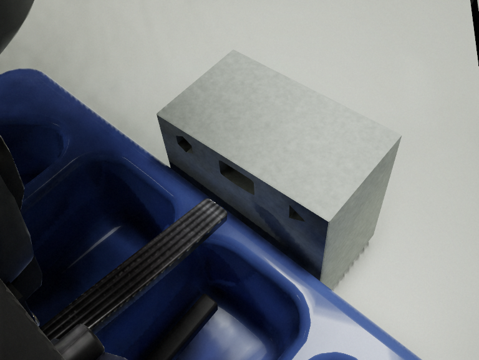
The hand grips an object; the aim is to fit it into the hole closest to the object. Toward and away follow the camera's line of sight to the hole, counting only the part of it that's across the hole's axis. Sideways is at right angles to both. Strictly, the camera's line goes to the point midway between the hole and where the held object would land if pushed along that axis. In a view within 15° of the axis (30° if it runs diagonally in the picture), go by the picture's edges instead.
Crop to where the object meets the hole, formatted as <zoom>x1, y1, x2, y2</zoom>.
<zoom>100, 120, 290, 310</zoom>
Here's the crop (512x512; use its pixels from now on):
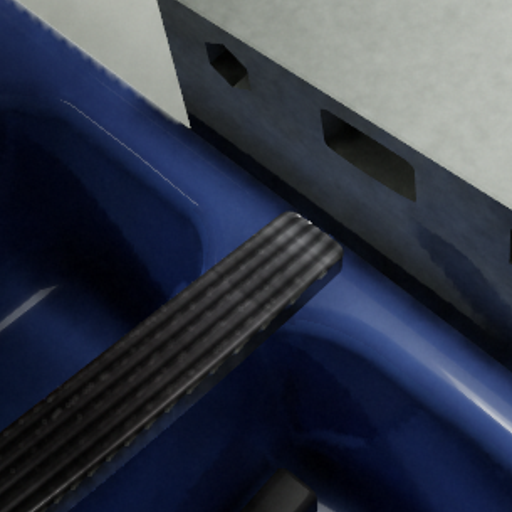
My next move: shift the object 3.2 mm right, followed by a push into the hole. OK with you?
Not yet. That move goes the wrong way. Swing the object's rear end 5° right and 7° away from the camera, pivoting on its leading end. Move the object 3.2 mm left. Then slide it straight in.
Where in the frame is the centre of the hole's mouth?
[368, 155]
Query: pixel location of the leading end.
[317, 237]
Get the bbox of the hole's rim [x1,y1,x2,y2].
[319, 109, 416, 200]
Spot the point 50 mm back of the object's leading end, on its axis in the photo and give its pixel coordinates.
[46, 460]
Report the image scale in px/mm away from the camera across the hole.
2.9
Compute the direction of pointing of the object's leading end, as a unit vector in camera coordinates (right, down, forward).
[0.66, -0.53, 0.53]
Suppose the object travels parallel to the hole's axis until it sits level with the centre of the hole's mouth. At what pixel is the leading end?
[383, 170]
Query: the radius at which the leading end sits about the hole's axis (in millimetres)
3.2 mm
